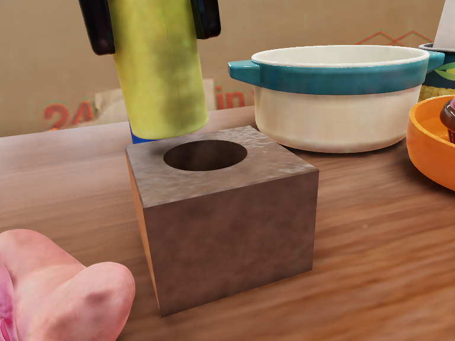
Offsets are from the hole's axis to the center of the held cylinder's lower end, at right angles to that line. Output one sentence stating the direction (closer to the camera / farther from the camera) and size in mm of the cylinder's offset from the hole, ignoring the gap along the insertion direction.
The cylinder is 10 mm farther from the camera.
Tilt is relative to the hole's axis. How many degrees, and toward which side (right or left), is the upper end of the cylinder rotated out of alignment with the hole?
4° to the left
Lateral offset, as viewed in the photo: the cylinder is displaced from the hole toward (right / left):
Left
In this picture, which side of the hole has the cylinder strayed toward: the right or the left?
It has strayed toward the left.
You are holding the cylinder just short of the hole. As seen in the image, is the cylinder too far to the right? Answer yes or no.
No
